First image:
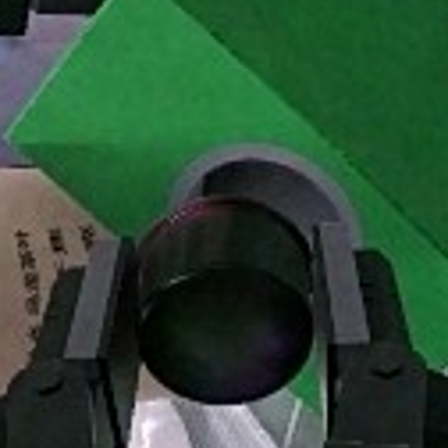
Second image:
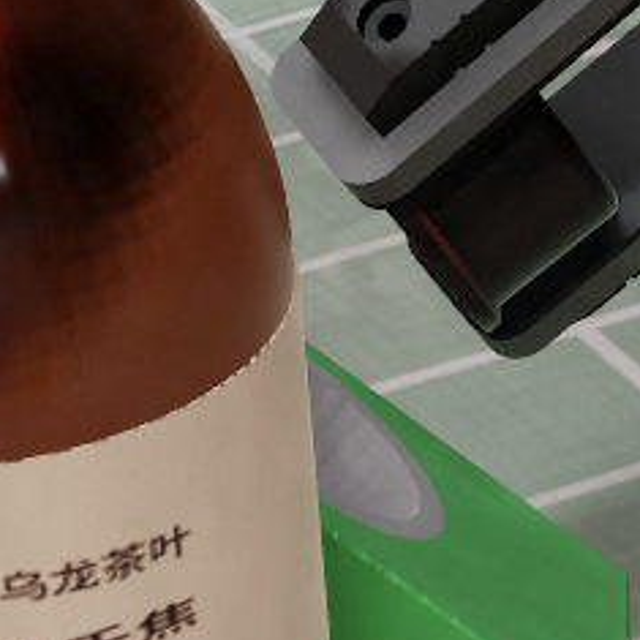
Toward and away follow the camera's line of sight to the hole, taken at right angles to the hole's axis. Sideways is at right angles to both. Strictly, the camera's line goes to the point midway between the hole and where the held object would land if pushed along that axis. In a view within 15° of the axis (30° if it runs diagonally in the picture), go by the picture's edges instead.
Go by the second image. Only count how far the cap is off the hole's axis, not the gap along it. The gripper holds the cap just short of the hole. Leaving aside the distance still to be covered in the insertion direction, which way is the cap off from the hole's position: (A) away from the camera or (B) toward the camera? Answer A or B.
A
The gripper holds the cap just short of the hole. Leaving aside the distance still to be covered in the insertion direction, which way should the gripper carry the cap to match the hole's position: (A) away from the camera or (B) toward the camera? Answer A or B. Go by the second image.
B
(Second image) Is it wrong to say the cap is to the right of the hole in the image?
Yes
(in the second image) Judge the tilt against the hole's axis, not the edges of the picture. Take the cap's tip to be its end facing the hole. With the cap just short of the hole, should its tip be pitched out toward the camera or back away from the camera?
Back away from the camera
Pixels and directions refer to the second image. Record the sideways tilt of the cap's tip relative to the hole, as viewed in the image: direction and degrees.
Left, 12°
